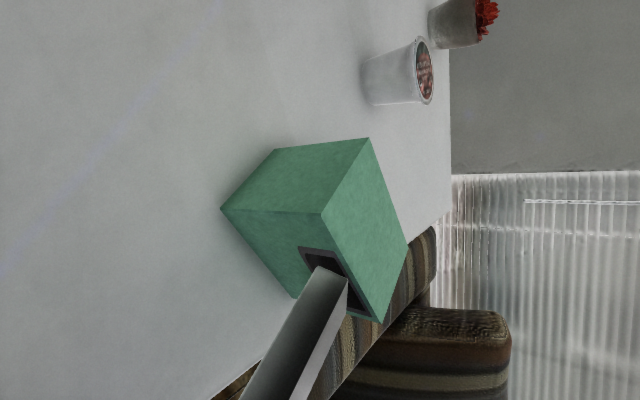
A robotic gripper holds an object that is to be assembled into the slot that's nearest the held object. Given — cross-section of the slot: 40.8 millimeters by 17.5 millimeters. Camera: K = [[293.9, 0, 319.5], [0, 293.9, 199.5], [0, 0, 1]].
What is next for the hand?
Twist the object 24 deg counterclockwise, as seen from its rear end. Then guide it straight in.
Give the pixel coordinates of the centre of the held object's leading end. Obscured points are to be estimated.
[332, 289]
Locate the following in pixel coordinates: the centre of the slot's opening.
[334, 283]
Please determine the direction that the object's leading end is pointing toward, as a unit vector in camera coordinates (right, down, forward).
[0.47, -0.69, 0.55]
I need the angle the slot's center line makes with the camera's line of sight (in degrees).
67
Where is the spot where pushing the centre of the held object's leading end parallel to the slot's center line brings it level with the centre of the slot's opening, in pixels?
[335, 283]
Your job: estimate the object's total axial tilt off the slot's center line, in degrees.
2
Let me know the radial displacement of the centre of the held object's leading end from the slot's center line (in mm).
0.2
